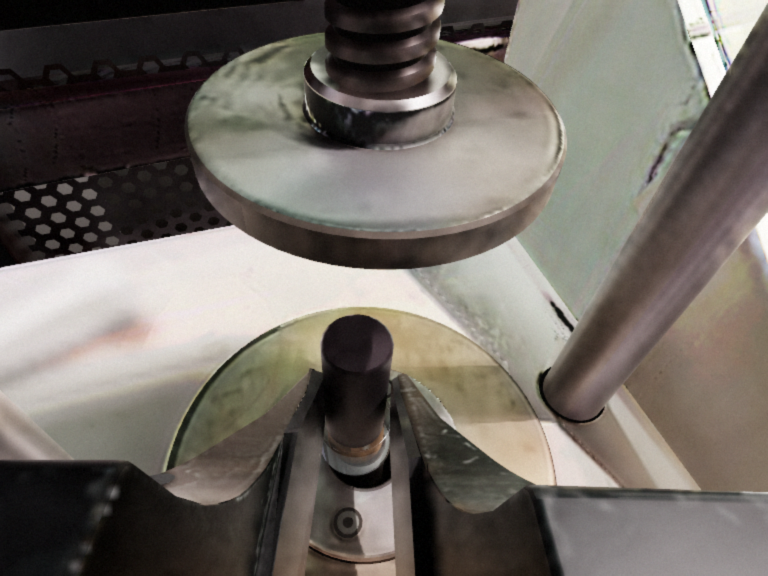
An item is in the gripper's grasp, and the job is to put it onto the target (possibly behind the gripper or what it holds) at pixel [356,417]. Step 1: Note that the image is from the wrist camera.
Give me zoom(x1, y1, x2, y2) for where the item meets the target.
zoom(240, 300, 490, 550)
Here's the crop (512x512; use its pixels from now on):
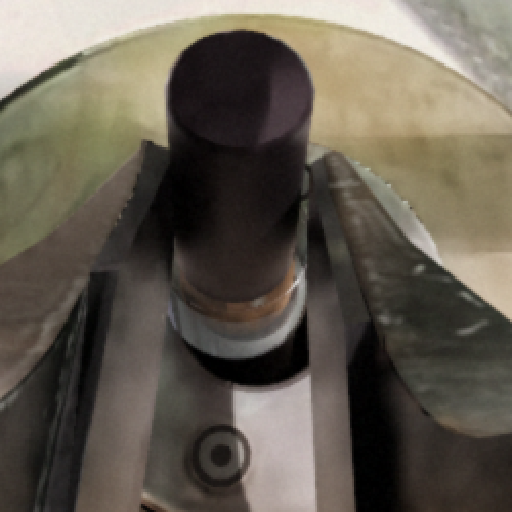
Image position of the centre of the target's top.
[237, 241]
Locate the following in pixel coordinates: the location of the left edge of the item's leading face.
[176, 247]
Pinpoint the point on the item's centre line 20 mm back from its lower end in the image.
[237, 185]
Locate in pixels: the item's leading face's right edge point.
[294, 248]
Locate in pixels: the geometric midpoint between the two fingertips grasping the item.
[239, 142]
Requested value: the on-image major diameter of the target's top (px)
155
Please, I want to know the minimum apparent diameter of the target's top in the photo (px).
143
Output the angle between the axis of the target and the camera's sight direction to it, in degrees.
26
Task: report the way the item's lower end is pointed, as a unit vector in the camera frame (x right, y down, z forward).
[-0.06, 0.63, 0.77]
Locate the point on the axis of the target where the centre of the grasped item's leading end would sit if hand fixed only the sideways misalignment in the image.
[237, 234]
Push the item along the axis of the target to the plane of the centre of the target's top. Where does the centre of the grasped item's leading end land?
[235, 254]
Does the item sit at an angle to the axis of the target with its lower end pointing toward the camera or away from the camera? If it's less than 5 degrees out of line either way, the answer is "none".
none
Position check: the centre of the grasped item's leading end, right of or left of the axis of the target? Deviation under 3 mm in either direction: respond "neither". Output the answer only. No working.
neither
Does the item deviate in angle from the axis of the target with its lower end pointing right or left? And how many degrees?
0 degrees
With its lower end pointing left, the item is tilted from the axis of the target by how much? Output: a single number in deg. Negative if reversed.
0
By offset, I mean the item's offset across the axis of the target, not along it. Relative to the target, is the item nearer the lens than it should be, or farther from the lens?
Nearer
